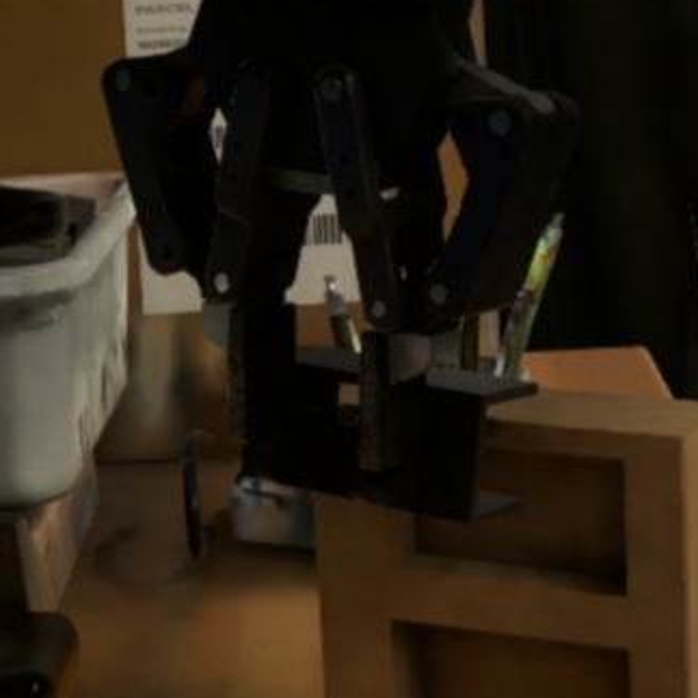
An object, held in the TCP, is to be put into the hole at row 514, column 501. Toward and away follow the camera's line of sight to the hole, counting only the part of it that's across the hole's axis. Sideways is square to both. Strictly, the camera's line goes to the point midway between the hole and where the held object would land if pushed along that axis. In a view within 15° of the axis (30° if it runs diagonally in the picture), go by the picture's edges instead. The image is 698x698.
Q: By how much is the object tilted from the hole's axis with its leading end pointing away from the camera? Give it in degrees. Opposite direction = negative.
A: +4
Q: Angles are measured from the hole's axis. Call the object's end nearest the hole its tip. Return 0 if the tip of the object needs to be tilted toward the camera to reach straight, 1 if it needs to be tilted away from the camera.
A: 0
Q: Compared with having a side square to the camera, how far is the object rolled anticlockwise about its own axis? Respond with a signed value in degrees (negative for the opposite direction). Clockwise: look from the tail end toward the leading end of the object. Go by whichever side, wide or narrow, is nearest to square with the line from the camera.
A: -18
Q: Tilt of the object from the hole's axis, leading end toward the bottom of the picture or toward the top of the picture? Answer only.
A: down
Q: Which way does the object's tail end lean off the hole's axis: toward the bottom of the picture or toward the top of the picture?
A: up
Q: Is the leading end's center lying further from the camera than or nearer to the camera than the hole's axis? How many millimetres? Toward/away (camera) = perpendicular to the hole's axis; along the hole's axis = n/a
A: further, 10.8 mm
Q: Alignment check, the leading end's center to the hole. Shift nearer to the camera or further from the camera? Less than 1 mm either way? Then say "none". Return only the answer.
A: nearer
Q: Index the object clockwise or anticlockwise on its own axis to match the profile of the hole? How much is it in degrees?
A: anticlockwise, 5 degrees
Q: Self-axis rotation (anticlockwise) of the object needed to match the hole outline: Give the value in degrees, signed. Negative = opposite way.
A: +5
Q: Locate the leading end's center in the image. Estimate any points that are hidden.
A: x=416, y=424
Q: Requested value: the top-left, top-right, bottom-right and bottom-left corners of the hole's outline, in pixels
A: x=380, y=434, x=623, y=459, x=627, y=598, x=387, y=566
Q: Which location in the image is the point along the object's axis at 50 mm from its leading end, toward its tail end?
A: x=319, y=442
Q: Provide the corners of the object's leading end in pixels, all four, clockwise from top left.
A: x=311, y=341, x=539, y=382, x=526, y=510, x=301, y=463
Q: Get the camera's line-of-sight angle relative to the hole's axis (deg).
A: 34 degrees
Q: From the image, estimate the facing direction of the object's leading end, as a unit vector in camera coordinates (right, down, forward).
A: [0.48, -0.10, 0.87]
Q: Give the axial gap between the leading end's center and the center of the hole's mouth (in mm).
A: 4.5 mm
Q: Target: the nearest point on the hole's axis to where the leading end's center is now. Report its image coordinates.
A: x=493, y=518
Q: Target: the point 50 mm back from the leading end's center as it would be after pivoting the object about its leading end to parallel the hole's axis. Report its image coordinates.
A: x=318, y=465
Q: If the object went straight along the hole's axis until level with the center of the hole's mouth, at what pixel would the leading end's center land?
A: x=425, y=421
